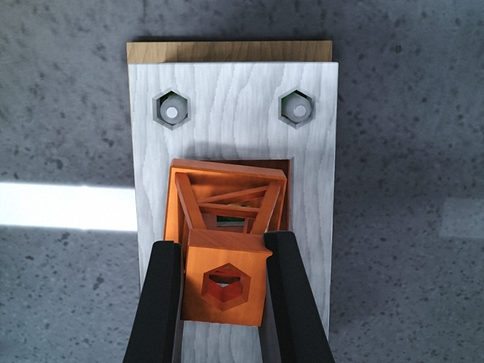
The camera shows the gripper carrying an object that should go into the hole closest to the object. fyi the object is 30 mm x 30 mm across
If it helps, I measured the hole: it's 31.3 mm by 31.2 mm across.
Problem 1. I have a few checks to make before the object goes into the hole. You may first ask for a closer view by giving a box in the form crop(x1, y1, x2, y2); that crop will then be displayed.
crop(90, 70, 370, 350)
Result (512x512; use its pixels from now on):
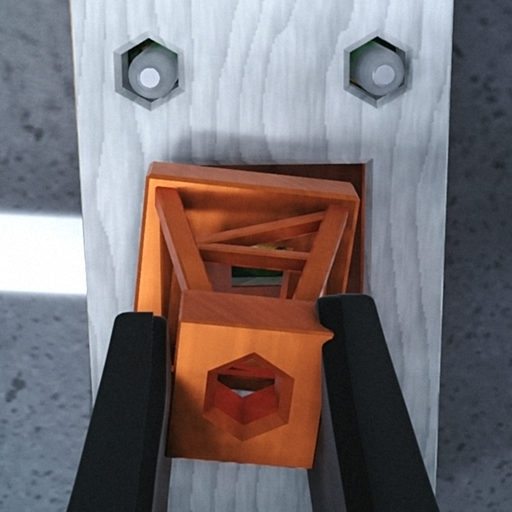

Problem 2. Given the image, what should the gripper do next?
Tilt the object's tail end 3.5° closer to the camera, pivoting on its leading end. Twist it 7.5° counterclockwise, as seen from its tail end. Shift the object 3.9 mm right and 1.2 mm farther from the camera. Then slide it straight in.

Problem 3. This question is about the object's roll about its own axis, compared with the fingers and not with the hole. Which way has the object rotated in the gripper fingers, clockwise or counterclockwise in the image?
Clockwise

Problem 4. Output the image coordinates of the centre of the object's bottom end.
[240, 265]

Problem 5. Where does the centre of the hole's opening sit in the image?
[266, 263]

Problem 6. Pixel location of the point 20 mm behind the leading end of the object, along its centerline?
[243, 319]

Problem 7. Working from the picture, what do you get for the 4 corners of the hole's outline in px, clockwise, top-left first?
[159, 164], [370, 161], [366, 356], [166, 361]

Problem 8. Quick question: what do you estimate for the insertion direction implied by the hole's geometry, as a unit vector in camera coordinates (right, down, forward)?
[-0.04, -0.23, 0.97]

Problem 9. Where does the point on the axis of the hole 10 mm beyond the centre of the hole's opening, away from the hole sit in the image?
[268, 283]

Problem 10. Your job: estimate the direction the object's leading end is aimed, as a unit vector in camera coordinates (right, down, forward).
[-0.06, -0.29, 0.95]

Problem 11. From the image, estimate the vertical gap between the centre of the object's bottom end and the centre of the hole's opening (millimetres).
4.5

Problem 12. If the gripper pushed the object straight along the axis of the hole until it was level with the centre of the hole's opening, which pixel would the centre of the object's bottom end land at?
[240, 257]

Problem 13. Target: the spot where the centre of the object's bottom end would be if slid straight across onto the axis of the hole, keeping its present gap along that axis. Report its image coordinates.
[266, 272]
